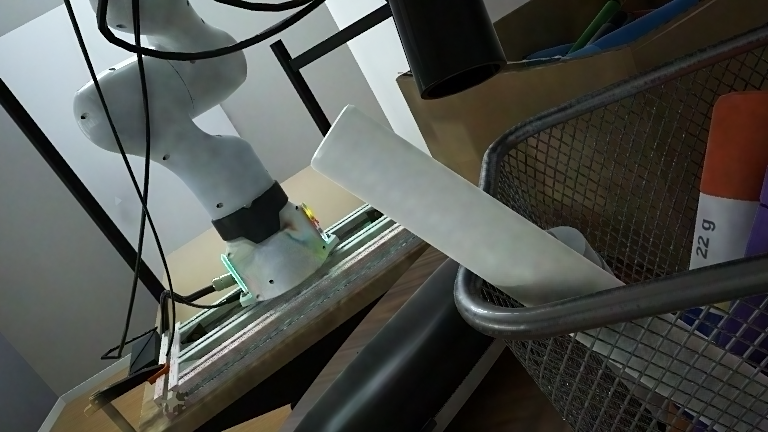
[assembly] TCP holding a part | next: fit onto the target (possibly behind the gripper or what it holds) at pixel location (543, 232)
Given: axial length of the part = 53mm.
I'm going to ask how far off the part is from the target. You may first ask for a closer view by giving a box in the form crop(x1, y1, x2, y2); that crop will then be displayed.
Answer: crop(190, 0, 620, 430)
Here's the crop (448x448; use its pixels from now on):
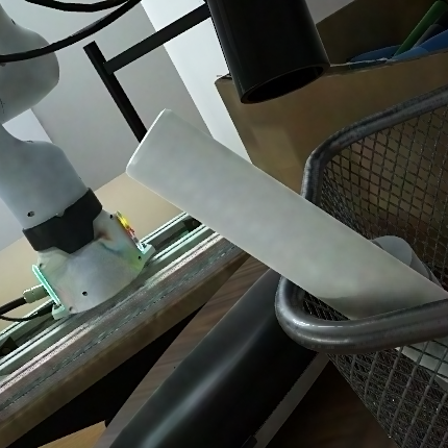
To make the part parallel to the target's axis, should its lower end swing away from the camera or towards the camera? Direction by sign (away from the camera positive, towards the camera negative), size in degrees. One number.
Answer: +24.5
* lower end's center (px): (284, 84)
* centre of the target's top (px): (368, 242)
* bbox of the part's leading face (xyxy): [240, 62, 330, 104]
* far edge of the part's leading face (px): (288, 94)
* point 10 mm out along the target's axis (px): (351, 204)
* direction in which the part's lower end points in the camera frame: [0.33, 0.94, -0.04]
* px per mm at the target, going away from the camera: 2.2
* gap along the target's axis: 39.4 mm
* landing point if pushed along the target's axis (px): (357, 247)
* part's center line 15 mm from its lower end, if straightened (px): (252, 11)
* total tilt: 24.7°
